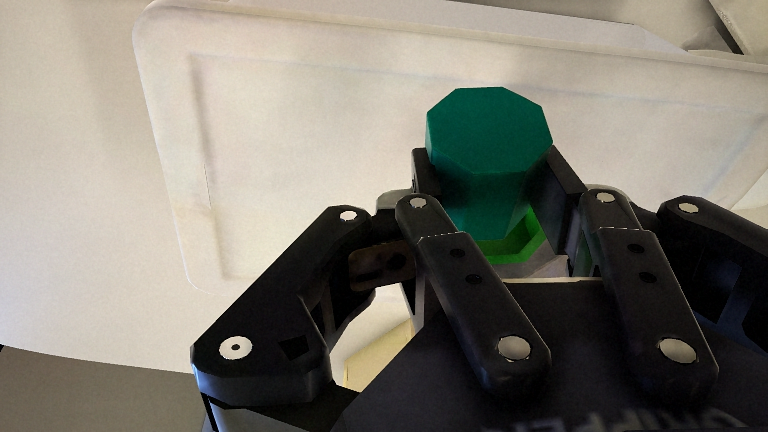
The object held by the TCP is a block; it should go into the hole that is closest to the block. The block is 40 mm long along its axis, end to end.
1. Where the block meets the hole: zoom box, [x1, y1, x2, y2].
[330, 30, 600, 300]
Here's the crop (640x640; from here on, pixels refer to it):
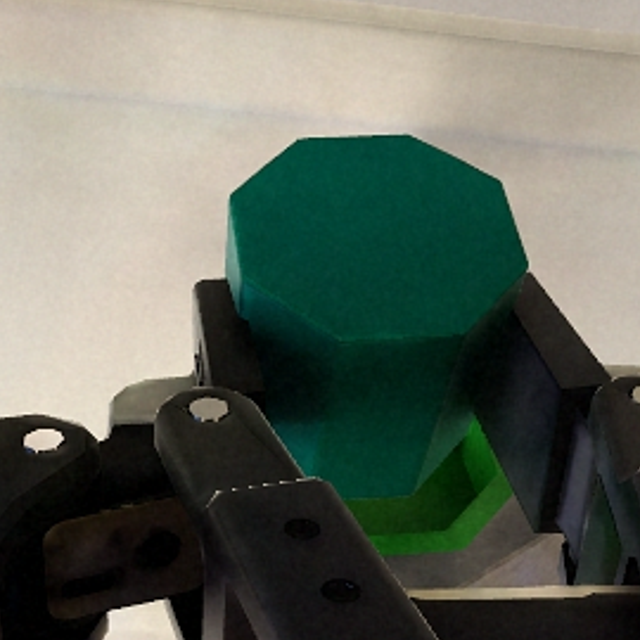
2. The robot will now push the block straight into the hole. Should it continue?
Not yet. Swing the block's tail end 4° left and 11° away from the camera, pivoting on its leading end. Move the block 5.6 mm right and 3.2 mm away from the camera. Then push it straight in.
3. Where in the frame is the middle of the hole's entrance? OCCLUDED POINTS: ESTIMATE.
x=369, y=447
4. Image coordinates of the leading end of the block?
x=339, y=402
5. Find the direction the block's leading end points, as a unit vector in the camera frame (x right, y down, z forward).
[0.03, 0.56, 0.83]
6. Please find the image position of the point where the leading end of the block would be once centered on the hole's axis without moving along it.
x=376, y=392
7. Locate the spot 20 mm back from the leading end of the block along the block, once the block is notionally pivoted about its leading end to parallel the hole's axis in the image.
x=349, y=303
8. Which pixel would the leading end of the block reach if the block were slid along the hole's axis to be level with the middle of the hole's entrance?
x=334, y=456
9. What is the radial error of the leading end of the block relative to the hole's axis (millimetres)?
6.5 mm
